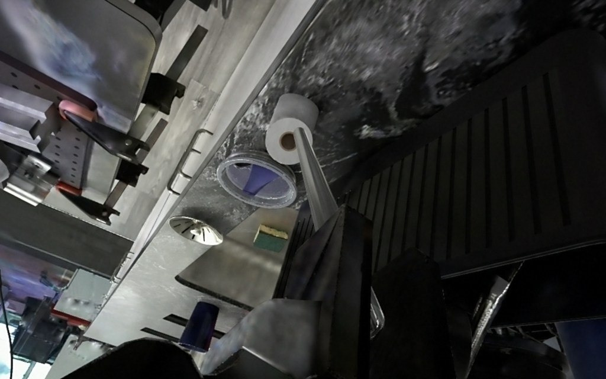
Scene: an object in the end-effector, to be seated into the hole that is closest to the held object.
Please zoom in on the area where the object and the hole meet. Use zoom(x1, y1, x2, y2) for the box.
zoom(280, 80, 380, 180)
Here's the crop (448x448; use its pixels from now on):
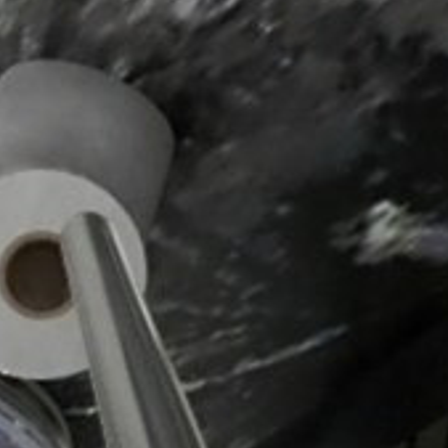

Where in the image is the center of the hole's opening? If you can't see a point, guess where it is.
[41, 275]

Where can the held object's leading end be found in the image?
[88, 239]

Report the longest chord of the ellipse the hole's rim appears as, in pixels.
74 px

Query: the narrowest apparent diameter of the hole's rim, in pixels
72 px

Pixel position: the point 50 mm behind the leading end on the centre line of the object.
[108, 302]

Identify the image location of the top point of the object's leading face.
[88, 211]

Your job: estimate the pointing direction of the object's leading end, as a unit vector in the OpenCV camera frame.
[-0.06, -0.31, 0.95]

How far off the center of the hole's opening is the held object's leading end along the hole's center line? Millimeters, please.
Unclear when looking along the axis: probably 0 to 14 mm. A look from the side would help.

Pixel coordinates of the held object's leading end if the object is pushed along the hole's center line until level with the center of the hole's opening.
[85, 232]

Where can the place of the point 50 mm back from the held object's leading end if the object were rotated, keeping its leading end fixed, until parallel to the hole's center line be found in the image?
[109, 291]

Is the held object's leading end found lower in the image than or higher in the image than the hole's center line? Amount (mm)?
Higher, 7 mm

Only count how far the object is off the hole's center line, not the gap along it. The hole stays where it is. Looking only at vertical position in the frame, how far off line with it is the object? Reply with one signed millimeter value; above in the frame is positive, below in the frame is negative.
+7 mm

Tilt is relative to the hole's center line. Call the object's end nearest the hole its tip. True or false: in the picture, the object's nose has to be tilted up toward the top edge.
False

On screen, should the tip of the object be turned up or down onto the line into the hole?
down
